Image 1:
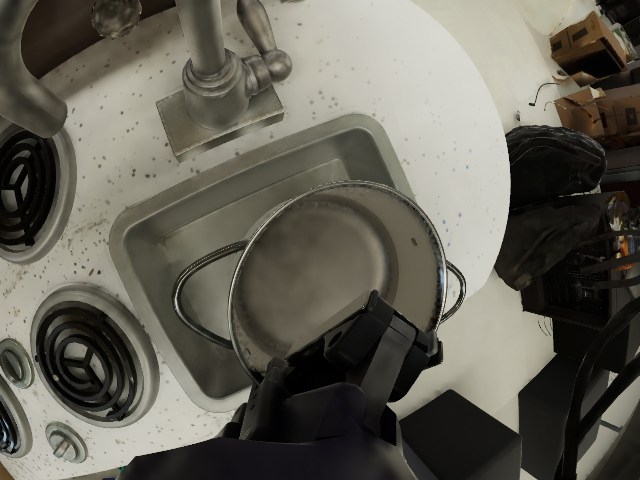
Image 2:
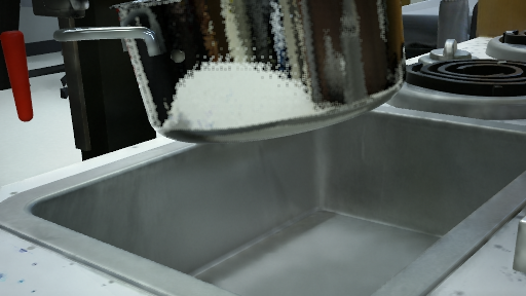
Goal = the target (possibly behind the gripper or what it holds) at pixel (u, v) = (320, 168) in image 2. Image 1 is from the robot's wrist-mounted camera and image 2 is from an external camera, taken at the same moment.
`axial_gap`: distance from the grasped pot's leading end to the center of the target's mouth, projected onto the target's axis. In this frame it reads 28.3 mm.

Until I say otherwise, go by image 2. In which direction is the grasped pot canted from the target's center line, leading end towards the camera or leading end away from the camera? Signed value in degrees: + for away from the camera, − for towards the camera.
-1.4

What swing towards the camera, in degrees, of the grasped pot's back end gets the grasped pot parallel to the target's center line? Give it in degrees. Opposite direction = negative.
1.4

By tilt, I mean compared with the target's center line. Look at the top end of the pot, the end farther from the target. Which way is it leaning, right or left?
Left

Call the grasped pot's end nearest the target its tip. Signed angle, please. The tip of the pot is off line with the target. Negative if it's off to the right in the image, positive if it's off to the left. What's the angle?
-8.8°
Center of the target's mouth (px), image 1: (286, 264)
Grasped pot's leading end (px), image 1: (315, 280)
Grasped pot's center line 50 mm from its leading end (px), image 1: (347, 301)
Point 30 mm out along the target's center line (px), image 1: (292, 268)
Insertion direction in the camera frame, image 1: [-0.24, -0.02, 0.97]
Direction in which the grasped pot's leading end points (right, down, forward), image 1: [-0.36, -0.11, 0.93]
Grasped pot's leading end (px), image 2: (279, 112)
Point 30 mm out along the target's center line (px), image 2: (319, 107)
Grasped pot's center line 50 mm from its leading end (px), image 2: (259, 4)
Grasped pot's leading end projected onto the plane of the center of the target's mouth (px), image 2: (281, 169)
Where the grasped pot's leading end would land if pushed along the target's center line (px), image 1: (307, 274)

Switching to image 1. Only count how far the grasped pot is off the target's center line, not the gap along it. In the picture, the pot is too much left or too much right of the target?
Too much right

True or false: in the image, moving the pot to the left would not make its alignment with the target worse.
True
